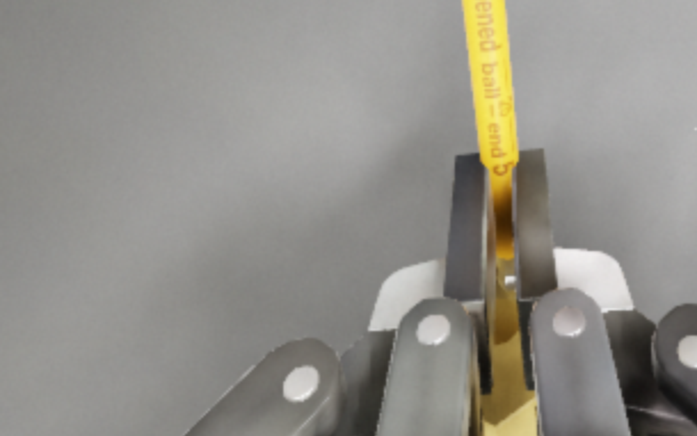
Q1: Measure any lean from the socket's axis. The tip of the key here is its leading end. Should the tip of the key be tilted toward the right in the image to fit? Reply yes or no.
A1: yes

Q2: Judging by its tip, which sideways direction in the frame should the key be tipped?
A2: Right

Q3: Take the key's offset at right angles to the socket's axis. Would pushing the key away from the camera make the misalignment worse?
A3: Yes

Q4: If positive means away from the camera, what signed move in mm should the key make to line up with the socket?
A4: -7.1 mm

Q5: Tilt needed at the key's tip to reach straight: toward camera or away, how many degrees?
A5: Toward, 2°

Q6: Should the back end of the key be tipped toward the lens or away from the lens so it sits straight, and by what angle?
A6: Away from the lens, 2°

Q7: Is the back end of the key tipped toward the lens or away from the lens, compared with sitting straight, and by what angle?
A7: Toward the lens, 2°

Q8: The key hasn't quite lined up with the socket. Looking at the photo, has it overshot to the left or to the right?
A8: It has overshot to the right.

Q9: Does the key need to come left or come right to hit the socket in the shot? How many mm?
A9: Left, 5.2 mm

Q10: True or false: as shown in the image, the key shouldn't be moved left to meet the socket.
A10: False
